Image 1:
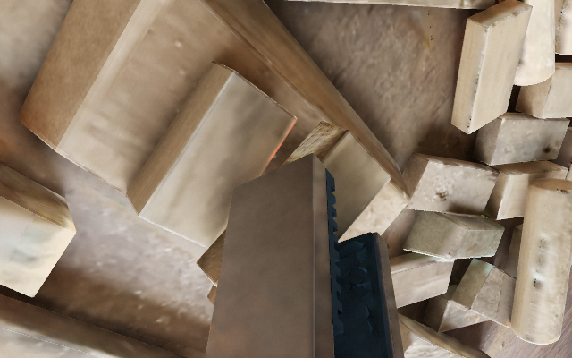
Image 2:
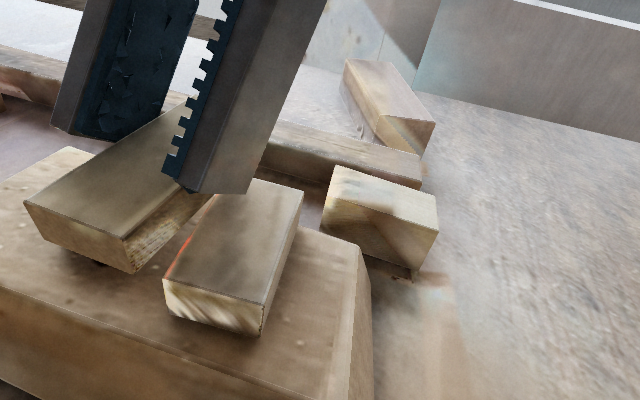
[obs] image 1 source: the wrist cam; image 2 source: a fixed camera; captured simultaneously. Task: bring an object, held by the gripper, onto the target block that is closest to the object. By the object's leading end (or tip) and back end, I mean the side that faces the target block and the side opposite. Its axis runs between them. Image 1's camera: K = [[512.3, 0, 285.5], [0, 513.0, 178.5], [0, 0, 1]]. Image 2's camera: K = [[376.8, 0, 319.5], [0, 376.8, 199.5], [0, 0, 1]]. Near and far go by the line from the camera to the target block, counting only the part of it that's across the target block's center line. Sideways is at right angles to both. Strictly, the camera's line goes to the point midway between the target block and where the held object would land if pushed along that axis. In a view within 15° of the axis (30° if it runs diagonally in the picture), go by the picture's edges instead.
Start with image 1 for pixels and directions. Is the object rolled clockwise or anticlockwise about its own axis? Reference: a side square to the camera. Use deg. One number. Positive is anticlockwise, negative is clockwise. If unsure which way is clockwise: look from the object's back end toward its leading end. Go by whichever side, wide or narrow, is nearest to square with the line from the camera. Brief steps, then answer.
Across its leading end, its midline runs from (219,283) to (346,140)
Square to the camera, that would run from (232,290) to (336,130)
So it's rolled about 11° clockwise
Answer: -11
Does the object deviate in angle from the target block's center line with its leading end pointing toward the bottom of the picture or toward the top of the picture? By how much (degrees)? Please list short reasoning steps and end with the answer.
Leading end at (284,209)
10 mm back along its center line: (304,222)
If it were straight, that would be at (303,225)
The difference has a component of 3.2 px toward the top of the picture
At about 3.83 px/mm, that's 3.2 / 3.83 = 0.8 mm
Its back end leans asin(0.8 / 10) = 5° that way, so its leading end points toward the bottom of the picture
Answer: 5° down
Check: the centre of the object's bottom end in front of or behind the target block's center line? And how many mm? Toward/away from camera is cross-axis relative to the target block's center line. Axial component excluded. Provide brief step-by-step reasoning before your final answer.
Image 1: leading end at (284,209), target block at (222,165)
Image 2: leading end at (168,190), target block at (244,227)
Let g be the gap along the axis, d the offset away from image 1's camera, and s the offset downward in image 1
s ≈ -2.5 mm
In image 1 it looks 20.9 mm out along the axis: 0.51 g + 0.86 d + 0.02 s = 20.9
In image 2 it looks -20.0 mm across the axis (right is positive): -0.89 d + 0.45 s = -20.0
Solving: g = 5.3 mm, d = 21.2 mm
Answer: 21.2 mm behind
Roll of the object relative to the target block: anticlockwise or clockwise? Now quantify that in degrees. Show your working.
Across its leading end, its midline runs from (219,283) to (346,140)
Matched to the target block, that would run from (235,292) to (333,127)
So it's rolled about 14° clockwise
Answer: 14° clockwise
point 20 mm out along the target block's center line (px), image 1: (254,196)
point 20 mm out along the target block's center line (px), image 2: (247,166)
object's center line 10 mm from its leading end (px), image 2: (163,160)
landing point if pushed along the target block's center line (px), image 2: (170,205)
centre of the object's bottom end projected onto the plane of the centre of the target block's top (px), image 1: (276,202)
